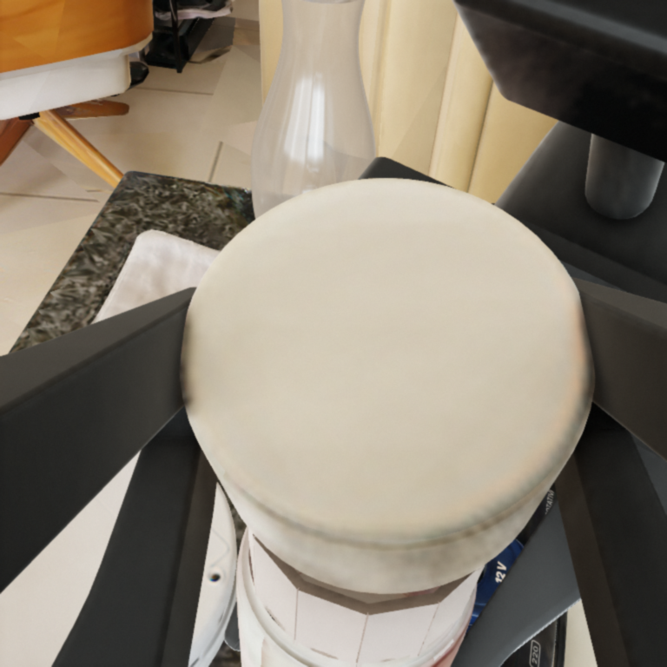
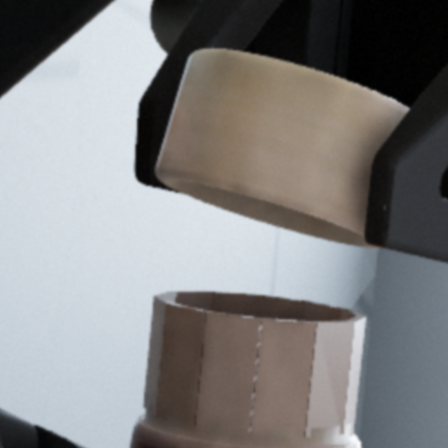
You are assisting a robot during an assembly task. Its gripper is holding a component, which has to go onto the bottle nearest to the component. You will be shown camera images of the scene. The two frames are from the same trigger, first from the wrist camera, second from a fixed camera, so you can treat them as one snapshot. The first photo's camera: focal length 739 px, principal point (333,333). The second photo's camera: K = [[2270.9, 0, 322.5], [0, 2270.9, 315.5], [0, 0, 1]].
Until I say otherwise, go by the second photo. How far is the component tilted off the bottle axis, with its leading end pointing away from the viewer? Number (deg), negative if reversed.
-9.3
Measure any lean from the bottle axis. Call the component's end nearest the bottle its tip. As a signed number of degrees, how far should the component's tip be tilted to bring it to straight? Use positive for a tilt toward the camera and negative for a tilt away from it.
-9.3°
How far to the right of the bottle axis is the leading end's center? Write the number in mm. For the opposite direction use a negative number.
+0.4
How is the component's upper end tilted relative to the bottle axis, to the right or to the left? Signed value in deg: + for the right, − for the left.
+11.5
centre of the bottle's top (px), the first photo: (372,488)
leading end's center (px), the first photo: (382,423)
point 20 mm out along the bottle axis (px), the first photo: (391,396)
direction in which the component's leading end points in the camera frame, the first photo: [0.05, 0.49, 0.87]
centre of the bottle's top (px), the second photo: (260,305)
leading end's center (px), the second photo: (270,215)
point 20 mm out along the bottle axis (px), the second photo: (271,182)
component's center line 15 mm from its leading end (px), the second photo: (297,126)
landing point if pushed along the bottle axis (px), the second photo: (262,305)
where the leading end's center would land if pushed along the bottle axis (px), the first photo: (370,487)
